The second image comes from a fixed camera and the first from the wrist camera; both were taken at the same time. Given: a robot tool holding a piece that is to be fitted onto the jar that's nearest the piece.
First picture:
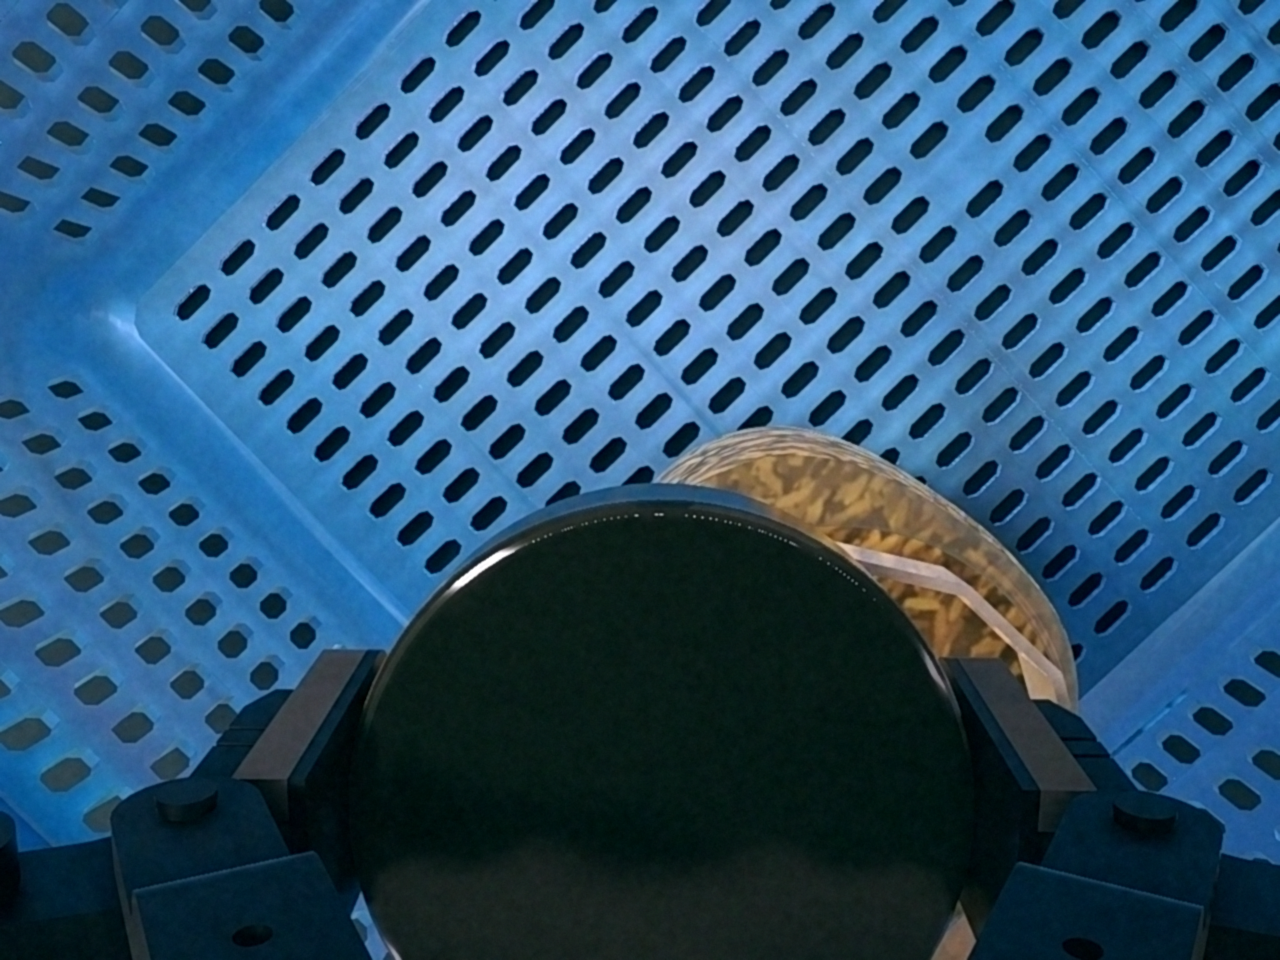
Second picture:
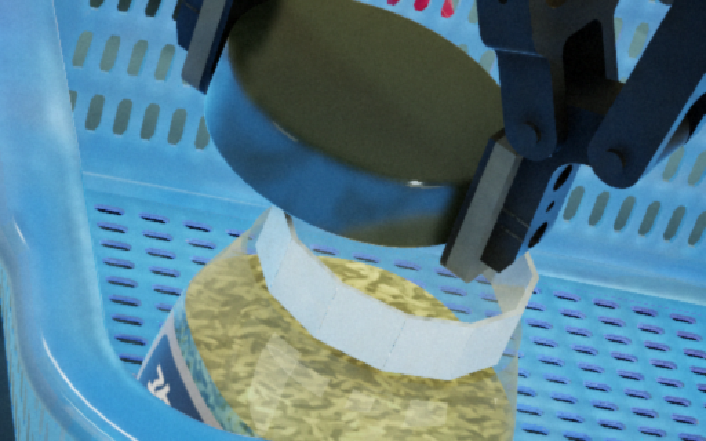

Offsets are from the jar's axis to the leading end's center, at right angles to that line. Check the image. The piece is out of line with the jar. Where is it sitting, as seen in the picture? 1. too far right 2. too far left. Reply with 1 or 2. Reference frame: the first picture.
2
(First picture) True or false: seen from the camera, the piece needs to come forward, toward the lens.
False
